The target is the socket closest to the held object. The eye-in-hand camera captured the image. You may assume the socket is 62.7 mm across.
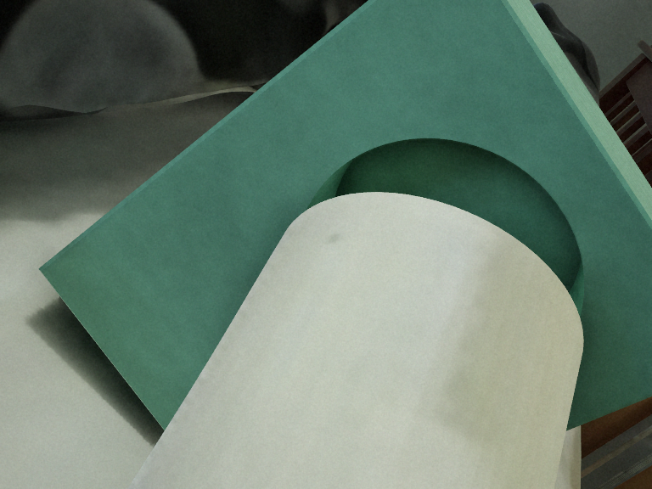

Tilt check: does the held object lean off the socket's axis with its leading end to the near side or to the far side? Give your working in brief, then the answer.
Leading end at (420, 311)
30 mm back along its center line: (367, 440)
If it were straight, that would be at (384, 391)
The difference has a component of 62.7 px to the far side
At about 4.9 px/mm, that's 62.7 / 4.9 = 12.8 mm
Its rear end leans asin(12.8 / 30) = 25° that way, so its leading end points to the near side
Answer: Near side
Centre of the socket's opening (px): (430, 281)
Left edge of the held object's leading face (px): (279, 250)
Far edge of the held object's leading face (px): (385, 383)
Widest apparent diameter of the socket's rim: 294 px
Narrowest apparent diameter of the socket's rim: 261 px
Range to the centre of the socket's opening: 15.8 cm
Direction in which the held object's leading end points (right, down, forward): [0.39, -0.68, 0.62]
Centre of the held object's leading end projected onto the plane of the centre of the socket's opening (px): (433, 282)
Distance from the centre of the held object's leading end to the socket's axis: 0.6 mm
